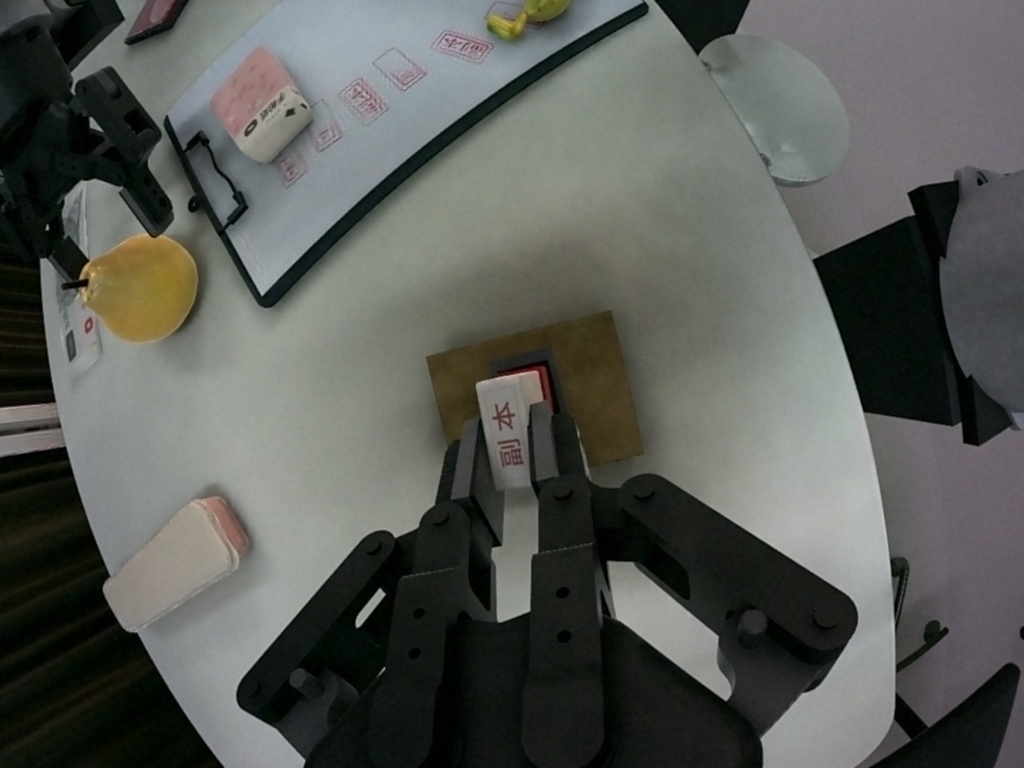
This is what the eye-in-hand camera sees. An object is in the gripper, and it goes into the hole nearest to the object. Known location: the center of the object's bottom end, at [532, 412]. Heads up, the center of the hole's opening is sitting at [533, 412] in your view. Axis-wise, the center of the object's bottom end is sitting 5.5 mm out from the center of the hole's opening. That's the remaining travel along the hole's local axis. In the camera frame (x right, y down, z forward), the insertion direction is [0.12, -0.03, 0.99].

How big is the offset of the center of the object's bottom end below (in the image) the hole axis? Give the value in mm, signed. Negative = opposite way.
0
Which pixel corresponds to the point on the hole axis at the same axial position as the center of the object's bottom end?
[532, 413]
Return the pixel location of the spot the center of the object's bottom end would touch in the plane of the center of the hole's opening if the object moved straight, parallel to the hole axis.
[533, 411]
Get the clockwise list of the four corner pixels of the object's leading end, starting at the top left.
[504, 373], [545, 366], [560, 451], [519, 457]
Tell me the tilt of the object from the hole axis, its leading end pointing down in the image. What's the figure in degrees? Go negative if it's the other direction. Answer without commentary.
0
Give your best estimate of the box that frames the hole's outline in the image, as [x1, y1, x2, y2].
[496, 358, 569, 463]
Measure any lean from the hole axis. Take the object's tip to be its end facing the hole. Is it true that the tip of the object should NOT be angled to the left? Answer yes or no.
no
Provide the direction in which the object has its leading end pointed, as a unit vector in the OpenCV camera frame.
[0.16, -0.04, 0.99]
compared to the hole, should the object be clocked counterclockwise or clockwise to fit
counterclockwise
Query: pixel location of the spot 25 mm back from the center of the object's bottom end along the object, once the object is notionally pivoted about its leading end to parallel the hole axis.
[527, 419]
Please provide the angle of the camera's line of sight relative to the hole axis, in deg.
7
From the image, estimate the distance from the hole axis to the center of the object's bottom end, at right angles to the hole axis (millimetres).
0
